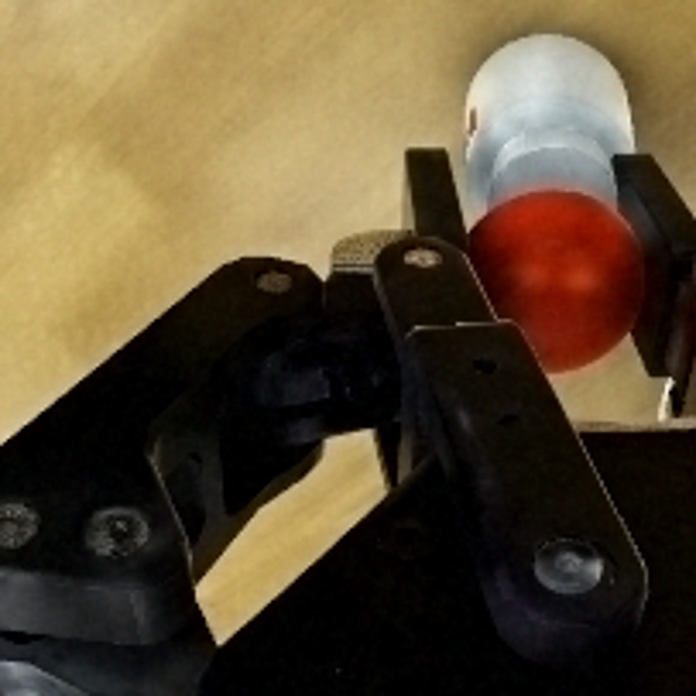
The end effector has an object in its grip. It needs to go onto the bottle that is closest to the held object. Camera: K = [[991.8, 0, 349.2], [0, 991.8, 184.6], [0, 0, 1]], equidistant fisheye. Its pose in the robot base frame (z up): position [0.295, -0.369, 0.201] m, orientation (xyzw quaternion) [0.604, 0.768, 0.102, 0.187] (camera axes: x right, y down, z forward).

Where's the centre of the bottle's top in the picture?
(553,209)

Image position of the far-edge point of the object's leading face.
(548,353)

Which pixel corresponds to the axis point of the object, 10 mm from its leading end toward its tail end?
(557,309)

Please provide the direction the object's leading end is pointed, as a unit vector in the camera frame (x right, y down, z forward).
[0.00, -0.42, 0.91]

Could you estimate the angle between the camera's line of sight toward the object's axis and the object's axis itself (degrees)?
32

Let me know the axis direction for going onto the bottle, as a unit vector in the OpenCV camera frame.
[0.16, -0.38, 0.91]

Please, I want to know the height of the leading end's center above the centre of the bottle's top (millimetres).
13.6

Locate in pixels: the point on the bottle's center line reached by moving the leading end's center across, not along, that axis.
(555,245)

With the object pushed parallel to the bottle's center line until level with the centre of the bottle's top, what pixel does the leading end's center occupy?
(545,236)

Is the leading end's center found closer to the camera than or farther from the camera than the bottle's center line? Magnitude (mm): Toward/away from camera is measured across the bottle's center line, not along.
4.9 mm farther

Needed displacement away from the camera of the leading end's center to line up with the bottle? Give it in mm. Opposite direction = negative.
-4.9

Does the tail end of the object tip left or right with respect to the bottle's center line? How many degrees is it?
9° right

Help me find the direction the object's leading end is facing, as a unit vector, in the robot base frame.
[0.00, -0.17, -0.99]

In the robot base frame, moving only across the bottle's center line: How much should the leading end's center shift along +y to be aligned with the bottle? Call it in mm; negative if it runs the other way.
-0.1

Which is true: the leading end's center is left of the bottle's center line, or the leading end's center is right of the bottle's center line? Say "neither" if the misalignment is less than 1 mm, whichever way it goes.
left

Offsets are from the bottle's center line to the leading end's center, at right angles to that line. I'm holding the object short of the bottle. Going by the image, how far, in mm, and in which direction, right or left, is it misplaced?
1.6 mm, left

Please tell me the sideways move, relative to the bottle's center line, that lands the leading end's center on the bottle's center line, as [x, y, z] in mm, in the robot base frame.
[-5.1, -0.1, 0.0]

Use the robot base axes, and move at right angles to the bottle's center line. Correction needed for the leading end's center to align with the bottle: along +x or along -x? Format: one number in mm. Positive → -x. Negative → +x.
5.1

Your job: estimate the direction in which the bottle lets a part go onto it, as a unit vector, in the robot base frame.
[0.00, 0.00, -1.00]
